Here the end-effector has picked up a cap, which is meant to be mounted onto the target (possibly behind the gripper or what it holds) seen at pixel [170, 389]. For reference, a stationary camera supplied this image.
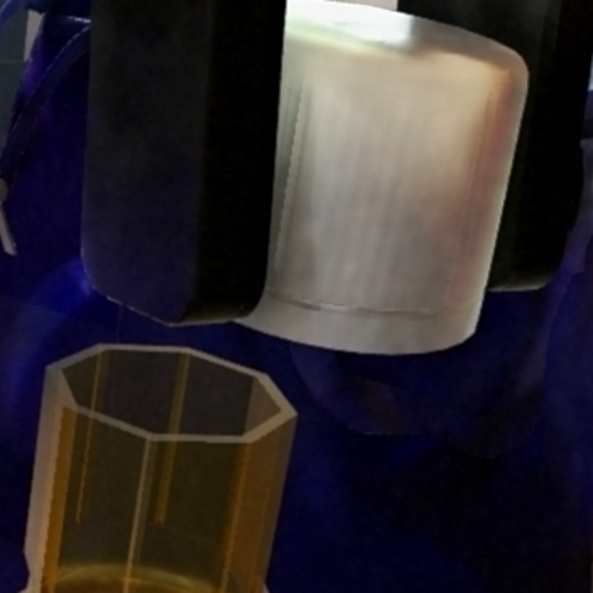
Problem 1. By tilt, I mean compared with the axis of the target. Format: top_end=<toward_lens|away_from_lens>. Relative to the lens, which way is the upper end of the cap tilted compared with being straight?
top_end=toward_lens
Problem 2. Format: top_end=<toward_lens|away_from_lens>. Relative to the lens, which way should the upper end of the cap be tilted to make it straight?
top_end=away_from_lens
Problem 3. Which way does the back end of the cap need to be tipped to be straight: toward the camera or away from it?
The back end needs to be tipped away from the camera.
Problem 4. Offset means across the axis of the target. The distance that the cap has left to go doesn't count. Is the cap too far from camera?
Yes
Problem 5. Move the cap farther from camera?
No
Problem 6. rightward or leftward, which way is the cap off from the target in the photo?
rightward
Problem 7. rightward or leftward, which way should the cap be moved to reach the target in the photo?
leftward
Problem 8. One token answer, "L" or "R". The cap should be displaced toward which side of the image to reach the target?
L
